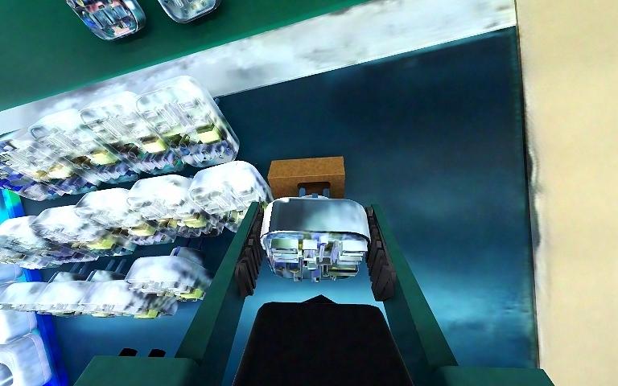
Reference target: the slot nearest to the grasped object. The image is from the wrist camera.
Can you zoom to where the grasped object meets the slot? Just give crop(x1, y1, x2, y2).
crop(250, 150, 380, 280)
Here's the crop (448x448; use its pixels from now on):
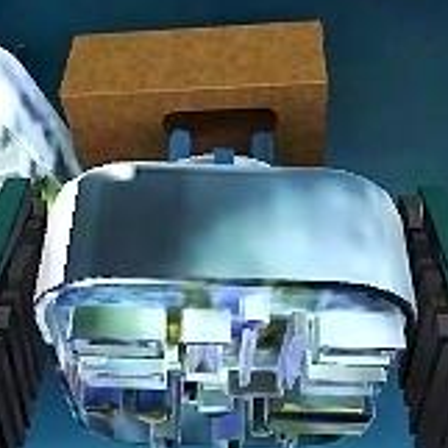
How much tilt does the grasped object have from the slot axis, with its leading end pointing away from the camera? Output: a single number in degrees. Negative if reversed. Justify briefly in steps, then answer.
If it were straight, the grasped object would be seen about 44° from end-on
It's seen about 51° from end-on
Its rear end leans 51 - 44 = 7° away from the camera, so its leading end points toward the camera
=> -7
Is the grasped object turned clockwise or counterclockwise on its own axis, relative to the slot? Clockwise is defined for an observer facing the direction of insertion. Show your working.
Across its leading end, its midline runs from (172, 131) to (269, 134)
Matched to the slot, that would run from (173, 135) to (270, 130)
So it's rolled about 7° clockwise
=> Clockwise
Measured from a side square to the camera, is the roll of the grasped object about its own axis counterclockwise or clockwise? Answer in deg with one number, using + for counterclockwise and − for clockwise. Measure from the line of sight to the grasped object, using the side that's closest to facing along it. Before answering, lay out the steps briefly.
Across its leading end, its midline runs from (172, 131) to (269, 134)
Square to the camera, that would run from (172, 132) to (269, 133)
So it's rolled about 2° clockwise
=> -2
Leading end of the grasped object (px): (221, 132)
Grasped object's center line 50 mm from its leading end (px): (218, 337)
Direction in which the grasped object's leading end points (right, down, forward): [0.02, -0.79, 0.61]
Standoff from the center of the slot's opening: 1.1 mm
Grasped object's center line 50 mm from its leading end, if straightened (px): (215, 323)
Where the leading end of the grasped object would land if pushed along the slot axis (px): (221, 129)
